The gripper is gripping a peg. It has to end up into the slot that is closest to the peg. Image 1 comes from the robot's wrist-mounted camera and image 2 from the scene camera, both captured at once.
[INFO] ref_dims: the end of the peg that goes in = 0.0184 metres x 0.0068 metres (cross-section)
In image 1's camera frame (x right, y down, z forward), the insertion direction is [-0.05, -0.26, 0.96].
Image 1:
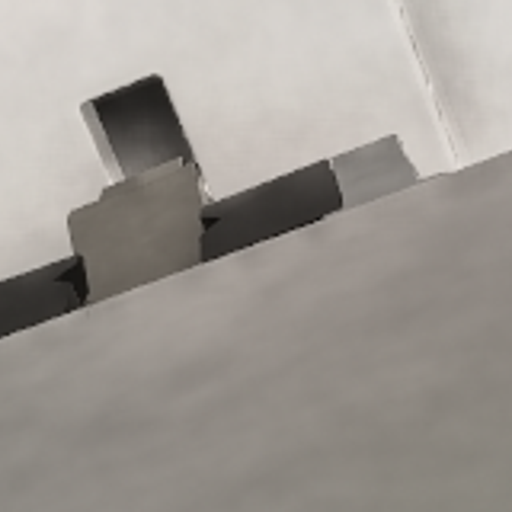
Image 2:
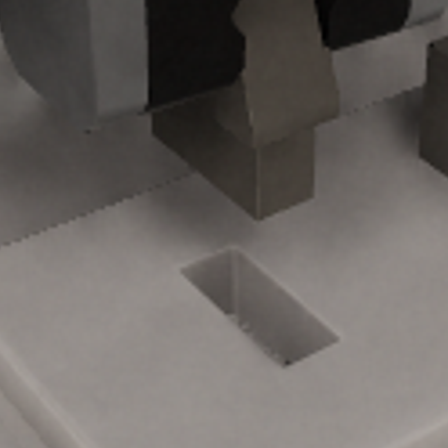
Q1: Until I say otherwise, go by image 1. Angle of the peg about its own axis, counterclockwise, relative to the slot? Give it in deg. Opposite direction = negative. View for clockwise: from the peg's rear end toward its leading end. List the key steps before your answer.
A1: Across its leading end, its midline runs from (147, 293) to (226, 261)
Matched to the slot, that would run from (147, 292) to (226, 261)
So it's rolled about 0°
=> 0

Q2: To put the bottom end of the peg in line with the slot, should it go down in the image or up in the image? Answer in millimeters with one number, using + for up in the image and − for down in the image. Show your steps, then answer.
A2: Leading end at (186, 277), slot at (161, 191)
Gap along the axis ≈ 15.9 mm
Pushed straight in, it lands at (185, 225)
Its miss has a component of 33.9 px down in the image
Scale that way ≈ 11.07 px/mm
Offset = 33.9 / 11.07 = 3.1 mm
=> 3.1

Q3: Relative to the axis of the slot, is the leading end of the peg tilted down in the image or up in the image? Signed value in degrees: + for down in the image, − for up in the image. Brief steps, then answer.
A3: Leading end at (186, 277)
10 mm back along its center line: (187, 316)
If it were straight, that would be at (188, 316)
The difference has a component of 0.5 px down in the image
At about 12.92 px/mm, that's 0.5 / 12.92 = 0.0 mm
Its rear end leans asin(0.0 / 10) = 0° that way
=> 0
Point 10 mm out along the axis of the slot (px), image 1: (161, 221)
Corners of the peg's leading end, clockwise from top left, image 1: (100, 189), (181, 156), (270, 362), (192, 393)
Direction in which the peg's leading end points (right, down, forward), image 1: [-0.04, -0.26, 0.96]
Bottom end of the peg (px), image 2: (230, 165)
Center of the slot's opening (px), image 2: (257, 302)
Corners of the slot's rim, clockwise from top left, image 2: (176, 268), (234, 243), (342, 338), (283, 367)
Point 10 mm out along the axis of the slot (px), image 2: (257, 227)
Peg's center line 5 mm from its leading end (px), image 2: (230, 122)
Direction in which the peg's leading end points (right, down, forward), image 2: [-0.08, 0.77, 0.63]
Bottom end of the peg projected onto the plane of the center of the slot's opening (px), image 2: (232, 287)

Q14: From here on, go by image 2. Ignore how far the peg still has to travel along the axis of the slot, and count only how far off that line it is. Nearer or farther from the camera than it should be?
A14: farther

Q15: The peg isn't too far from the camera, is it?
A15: Yes, it is.
